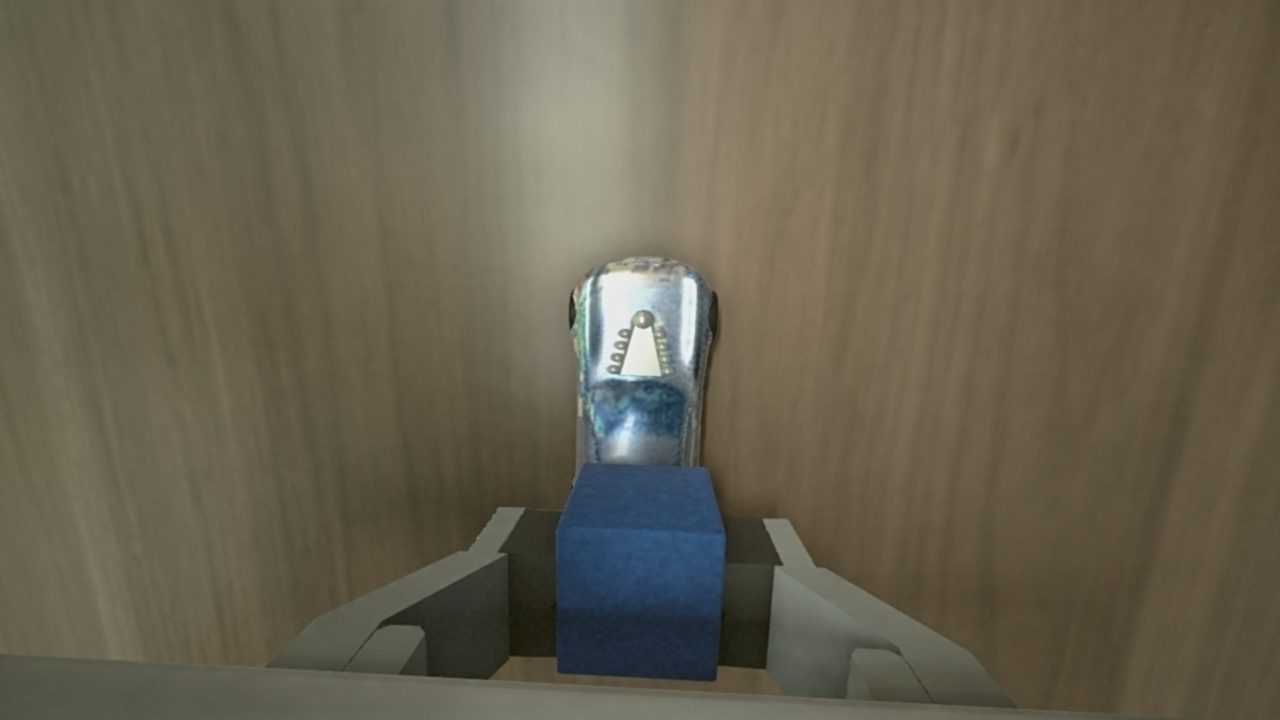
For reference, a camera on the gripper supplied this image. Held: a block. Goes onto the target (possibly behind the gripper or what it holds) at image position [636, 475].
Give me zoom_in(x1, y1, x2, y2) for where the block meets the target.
zoom_in(500, 380, 810, 690)
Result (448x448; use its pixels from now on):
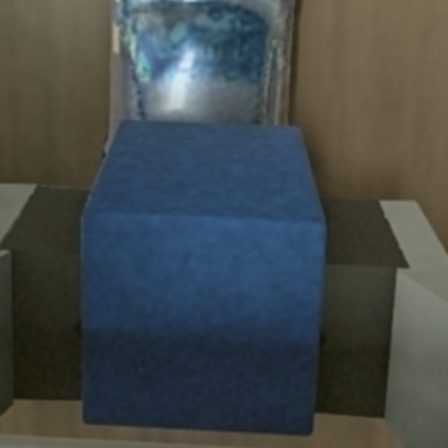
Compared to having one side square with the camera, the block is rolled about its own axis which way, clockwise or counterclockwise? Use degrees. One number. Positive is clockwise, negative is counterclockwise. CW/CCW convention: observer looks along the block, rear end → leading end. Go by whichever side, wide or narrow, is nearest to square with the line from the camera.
-1
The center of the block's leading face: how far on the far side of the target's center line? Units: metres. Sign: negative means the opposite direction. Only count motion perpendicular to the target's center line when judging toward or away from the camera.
0.0060
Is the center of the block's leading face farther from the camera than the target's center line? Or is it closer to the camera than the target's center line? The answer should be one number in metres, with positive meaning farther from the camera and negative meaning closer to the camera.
0.0060
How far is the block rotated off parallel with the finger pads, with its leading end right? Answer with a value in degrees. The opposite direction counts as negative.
0
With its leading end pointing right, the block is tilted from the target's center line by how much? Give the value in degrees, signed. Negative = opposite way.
0
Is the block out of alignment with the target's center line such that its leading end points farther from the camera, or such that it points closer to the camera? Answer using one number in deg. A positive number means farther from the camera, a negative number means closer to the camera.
2
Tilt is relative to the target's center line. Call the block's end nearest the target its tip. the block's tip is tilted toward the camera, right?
no
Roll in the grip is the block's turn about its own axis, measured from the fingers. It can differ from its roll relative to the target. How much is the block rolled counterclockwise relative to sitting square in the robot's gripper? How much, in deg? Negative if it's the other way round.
0
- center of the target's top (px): (196, 137)
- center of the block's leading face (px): (206, 205)
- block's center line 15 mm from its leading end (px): (203, 270)
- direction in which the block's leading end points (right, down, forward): [0.03, -0.17, 0.98]
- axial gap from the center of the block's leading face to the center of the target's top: 0.0085 m
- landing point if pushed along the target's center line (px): (208, 174)
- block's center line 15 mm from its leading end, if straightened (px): (202, 274)
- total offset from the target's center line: 0.0064 m
